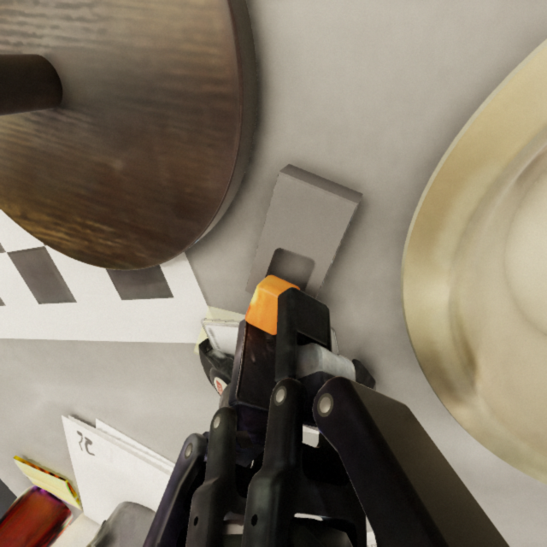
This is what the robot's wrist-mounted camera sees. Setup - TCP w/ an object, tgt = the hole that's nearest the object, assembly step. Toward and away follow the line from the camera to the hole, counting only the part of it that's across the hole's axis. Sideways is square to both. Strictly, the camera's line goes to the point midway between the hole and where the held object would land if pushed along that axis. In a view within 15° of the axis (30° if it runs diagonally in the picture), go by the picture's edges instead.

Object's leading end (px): [278, 298]
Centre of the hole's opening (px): [287, 275]
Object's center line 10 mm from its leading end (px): [267, 308]
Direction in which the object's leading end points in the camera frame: [0.45, -0.35, 0.82]
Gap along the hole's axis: 3 mm
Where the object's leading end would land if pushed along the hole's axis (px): [280, 295]
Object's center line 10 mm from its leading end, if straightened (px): [269, 311]

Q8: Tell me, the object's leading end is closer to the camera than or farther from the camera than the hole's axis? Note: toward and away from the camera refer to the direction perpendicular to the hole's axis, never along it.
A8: Farther

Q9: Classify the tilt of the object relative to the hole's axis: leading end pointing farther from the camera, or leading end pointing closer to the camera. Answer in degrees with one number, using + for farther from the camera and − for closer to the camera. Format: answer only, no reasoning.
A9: +4

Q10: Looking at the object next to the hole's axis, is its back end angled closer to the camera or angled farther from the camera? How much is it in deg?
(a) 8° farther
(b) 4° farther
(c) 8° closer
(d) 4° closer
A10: d

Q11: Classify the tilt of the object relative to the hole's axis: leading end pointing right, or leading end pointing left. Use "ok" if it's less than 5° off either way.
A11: Right

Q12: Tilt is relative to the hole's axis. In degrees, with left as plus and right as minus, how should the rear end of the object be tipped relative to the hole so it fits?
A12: -9°
